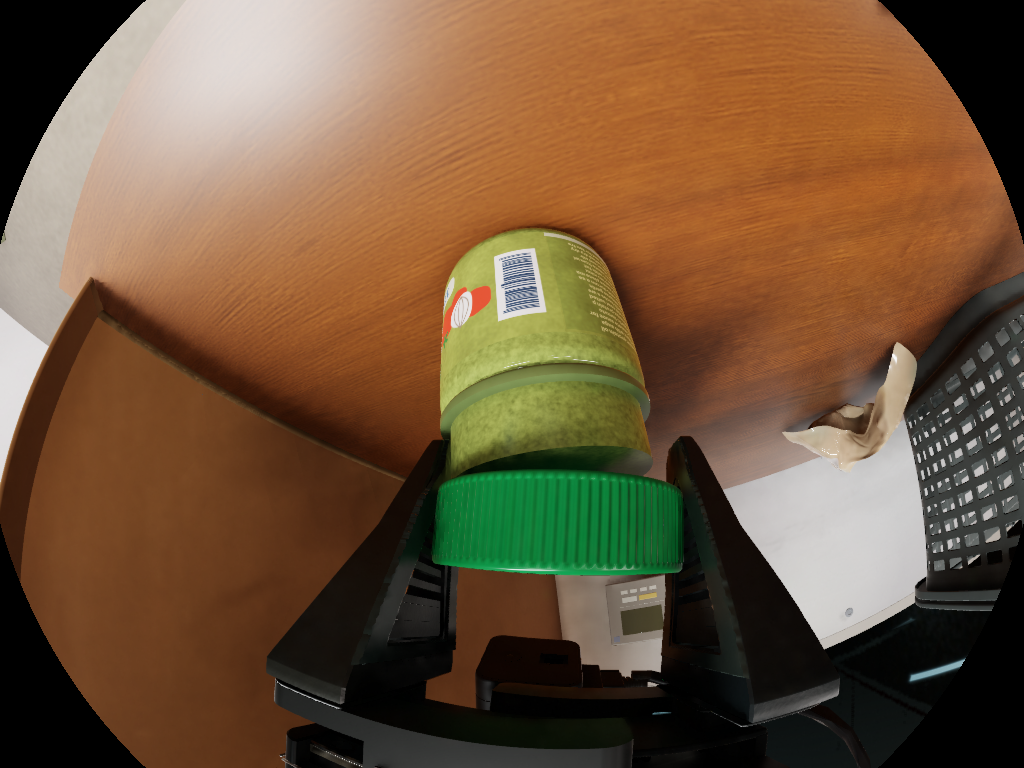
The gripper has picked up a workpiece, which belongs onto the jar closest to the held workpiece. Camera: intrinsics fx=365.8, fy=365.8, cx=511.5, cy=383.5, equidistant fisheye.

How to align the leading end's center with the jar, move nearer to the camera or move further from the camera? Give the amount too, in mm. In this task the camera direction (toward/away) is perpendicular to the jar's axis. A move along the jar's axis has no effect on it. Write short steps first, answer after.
Leading end at (560, 503), jar at (552, 483)
Gap along the axis ≈ 7.0 mm
Pushed straight on, it lands at (557, 479)
Its miss has a component of 3.7 px nearer to the camera
Scale that way ≈ 0.89 px/mm
Offset = 3.7 / 0.89 = 4.2 mm
=> Further, 4.2 mm

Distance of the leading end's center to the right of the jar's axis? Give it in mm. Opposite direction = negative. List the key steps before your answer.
Leading end at (560, 503), jar at (552, 483)
Gap along the axis ≈ 7.0 mm
Pushed straight on, it lands at (557, 479)
Its miss has a component of 4.9 px to the right
Scale that way ≈ 3.45 px/mm
Offset = 4.9 / 3.45 = 1.4 mm
=> +1.4

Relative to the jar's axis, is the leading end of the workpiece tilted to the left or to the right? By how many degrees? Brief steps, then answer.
Leading end at (560, 503)
20 mm back along its center line: (556, 574)
If it were straight, that would be at (568, 573)
The difference has a component of 11.7 px to the left
At about 3.78 px/mm, that's 11.7 / 3.78 = 3.1 mm
Its tail end leans asin(3.1 / 20) = 9° that way, so its leading end points to the right
=> Right, 9°

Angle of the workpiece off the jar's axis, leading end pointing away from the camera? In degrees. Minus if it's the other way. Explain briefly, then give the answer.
If it were straight, the workpiece would be seen about 78° from end-on
It's seen about 79° from end-on
Its tail end leans 79 - 78 = 1° further from the camera, so its leading end points nearer to the camera
=> -1

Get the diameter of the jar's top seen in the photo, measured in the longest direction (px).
205 px

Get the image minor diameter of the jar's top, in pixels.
55 px

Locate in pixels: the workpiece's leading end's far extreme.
(561, 520)

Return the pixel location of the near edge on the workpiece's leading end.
(557, 468)

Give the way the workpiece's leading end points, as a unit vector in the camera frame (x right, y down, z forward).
[0.08, -0.87, 0.49]

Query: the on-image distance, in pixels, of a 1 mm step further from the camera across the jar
0.9

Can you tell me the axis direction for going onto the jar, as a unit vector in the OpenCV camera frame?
[-0.07, -0.85, 0.52]

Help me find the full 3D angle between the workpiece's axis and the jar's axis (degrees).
9°

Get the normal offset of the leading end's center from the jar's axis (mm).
4.4 mm
